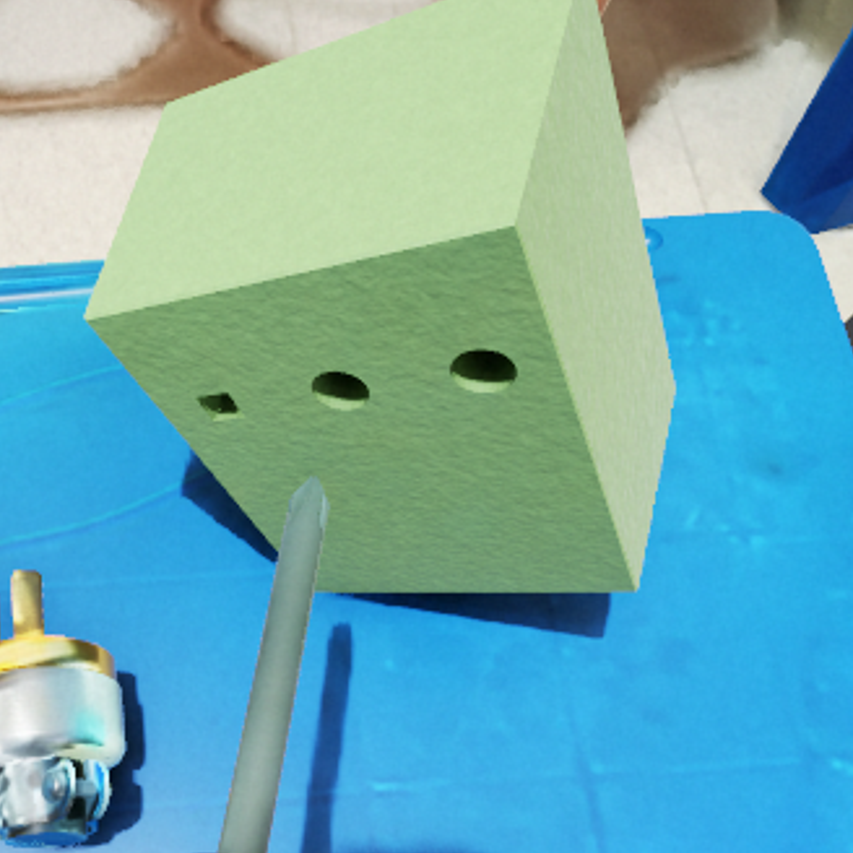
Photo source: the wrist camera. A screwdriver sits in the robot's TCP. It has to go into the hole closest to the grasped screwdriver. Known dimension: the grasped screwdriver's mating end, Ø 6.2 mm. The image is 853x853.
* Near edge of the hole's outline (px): [345, 372]
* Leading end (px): [314, 479]
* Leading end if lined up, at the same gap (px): [307, 502]
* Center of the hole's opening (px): [340, 391]

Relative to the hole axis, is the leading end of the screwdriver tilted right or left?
Left

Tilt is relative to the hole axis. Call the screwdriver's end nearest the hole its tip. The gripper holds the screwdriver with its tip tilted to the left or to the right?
The tip is tilted to the left.

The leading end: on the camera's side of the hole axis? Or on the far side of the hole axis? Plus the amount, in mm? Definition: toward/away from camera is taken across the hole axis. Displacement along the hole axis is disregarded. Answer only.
7 mm to the camera's side

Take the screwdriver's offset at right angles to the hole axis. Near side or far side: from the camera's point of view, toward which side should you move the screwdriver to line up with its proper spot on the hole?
Far side
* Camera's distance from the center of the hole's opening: 18.0 cm
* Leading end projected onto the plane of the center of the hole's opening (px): [348, 364]

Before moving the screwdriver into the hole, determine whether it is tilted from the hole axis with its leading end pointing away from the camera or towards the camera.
Away

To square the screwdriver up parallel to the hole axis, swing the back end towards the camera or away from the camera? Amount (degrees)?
13.7 degrees away
